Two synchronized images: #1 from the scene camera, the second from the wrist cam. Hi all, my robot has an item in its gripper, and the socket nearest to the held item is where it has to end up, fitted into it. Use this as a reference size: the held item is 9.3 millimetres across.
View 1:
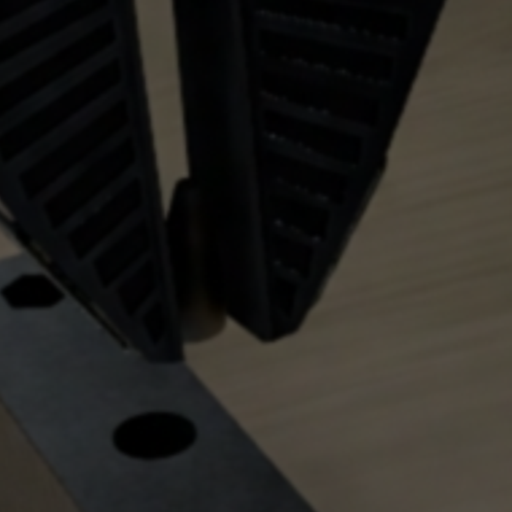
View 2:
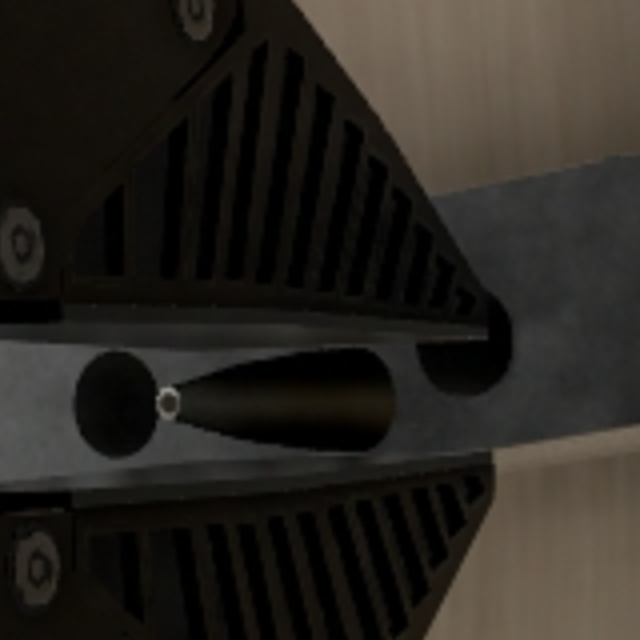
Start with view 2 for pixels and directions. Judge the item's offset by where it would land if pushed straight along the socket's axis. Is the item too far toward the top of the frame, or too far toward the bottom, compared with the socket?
Too far toward the bottom

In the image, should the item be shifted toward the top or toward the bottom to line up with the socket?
Toward the top

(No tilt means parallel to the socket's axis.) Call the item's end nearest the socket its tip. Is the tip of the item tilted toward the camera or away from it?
toward

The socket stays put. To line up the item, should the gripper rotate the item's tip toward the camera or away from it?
Rotate the tip 5° away from the camera.
